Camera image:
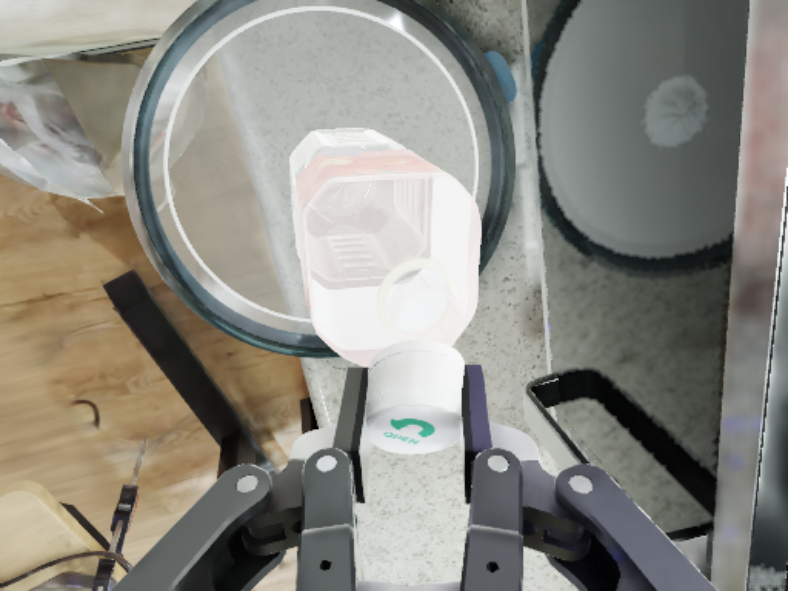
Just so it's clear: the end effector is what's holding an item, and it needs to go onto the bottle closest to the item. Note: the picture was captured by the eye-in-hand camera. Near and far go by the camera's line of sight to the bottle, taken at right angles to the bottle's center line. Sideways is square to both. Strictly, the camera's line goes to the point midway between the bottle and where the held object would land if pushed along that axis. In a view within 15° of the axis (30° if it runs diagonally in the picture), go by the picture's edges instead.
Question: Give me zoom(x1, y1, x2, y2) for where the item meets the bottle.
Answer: zoom(250, 200, 510, 460)
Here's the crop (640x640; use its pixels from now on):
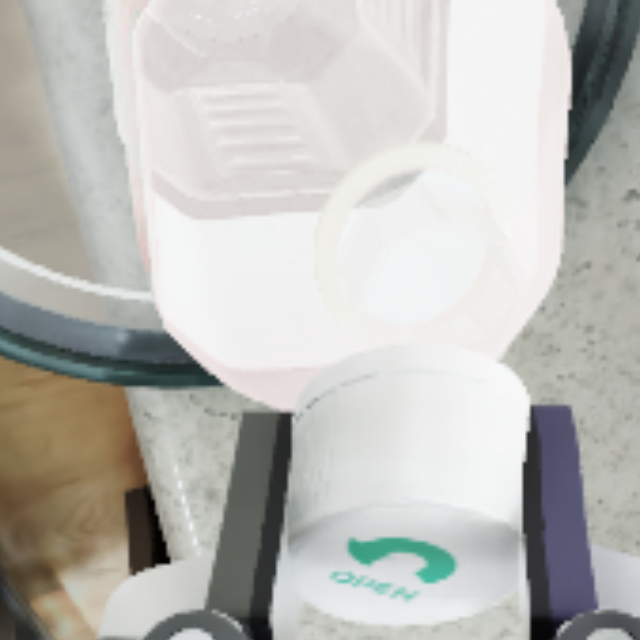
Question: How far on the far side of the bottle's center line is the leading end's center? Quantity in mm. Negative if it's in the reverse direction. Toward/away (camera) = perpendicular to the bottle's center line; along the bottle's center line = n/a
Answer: 3.3
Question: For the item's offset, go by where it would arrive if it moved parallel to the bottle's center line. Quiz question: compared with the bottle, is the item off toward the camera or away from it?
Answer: Away from it
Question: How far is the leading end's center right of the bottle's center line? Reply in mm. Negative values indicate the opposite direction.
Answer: -10.9
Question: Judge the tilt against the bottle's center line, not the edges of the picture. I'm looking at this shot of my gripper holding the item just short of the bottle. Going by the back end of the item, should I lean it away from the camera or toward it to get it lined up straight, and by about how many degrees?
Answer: Toward the camera, 19°
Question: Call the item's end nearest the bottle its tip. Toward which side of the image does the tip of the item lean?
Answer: Right
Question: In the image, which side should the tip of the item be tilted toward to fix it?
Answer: Left
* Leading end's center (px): (411, 413)
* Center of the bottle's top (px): (443, 303)
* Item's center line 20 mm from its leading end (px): (410, 549)
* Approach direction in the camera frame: [-0.19, -0.35, 0.92]
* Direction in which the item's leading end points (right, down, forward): [0.03, -0.73, 0.68]
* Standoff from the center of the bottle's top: 16.7 mm
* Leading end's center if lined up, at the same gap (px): (475, 354)
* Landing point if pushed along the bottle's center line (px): (385, 358)
